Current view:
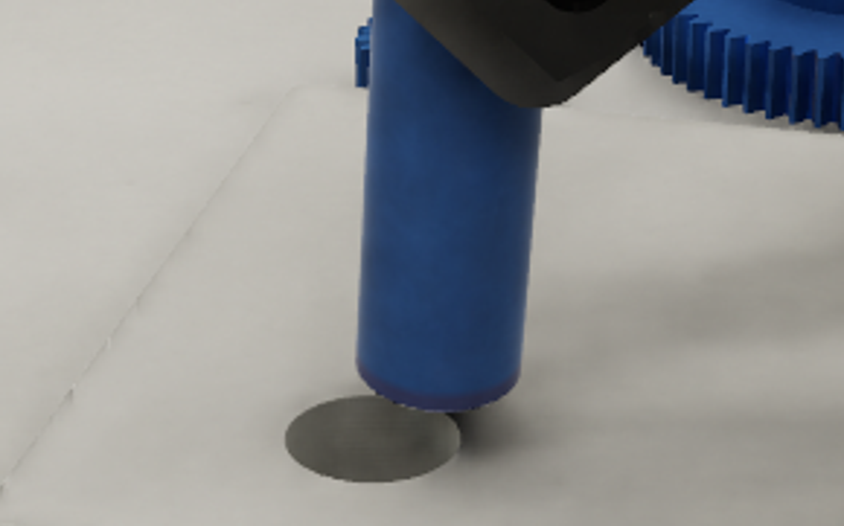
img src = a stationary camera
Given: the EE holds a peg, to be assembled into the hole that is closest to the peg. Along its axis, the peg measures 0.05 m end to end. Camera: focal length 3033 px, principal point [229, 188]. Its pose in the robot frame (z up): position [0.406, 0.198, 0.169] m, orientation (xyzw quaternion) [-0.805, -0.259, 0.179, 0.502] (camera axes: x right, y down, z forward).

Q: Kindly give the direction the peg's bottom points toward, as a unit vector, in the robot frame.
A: [-0.10, 0.05, -0.99]
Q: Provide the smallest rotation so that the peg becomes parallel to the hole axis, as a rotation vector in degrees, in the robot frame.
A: [-3, -6, 0]
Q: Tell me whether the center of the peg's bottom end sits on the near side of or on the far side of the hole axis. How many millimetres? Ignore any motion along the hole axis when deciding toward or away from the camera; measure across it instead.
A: Far side, 2 mm
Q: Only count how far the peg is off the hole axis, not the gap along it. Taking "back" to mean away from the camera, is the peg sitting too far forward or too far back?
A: too far back
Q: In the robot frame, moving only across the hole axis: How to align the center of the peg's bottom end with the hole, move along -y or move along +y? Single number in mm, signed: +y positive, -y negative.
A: -5
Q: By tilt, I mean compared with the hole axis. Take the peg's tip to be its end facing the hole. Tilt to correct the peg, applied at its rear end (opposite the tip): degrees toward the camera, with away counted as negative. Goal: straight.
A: -5.5°
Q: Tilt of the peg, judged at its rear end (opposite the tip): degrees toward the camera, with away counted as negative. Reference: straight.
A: 5.5°
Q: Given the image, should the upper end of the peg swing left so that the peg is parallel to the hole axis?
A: Yes
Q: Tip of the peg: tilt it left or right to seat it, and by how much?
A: Right by 3.0°
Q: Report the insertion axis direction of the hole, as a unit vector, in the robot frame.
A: [0.00, 0.00, -1.00]
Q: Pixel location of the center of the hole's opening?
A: [372, 437]
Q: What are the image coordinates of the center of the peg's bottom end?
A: [437, 367]
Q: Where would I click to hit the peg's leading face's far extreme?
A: [437, 321]
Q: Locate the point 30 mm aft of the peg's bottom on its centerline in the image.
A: [455, 97]
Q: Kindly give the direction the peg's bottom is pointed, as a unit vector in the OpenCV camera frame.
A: [-0.02, 0.86, 0.52]
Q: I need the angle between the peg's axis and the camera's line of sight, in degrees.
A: 55.6°
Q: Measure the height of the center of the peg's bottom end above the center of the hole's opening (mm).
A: 7 mm
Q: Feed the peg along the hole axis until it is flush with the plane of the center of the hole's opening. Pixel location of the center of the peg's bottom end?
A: [437, 426]
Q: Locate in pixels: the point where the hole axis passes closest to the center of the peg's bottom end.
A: [371, 378]
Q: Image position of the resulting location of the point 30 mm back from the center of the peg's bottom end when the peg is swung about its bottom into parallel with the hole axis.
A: [438, 83]
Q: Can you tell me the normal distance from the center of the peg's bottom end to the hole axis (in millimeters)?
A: 7 mm
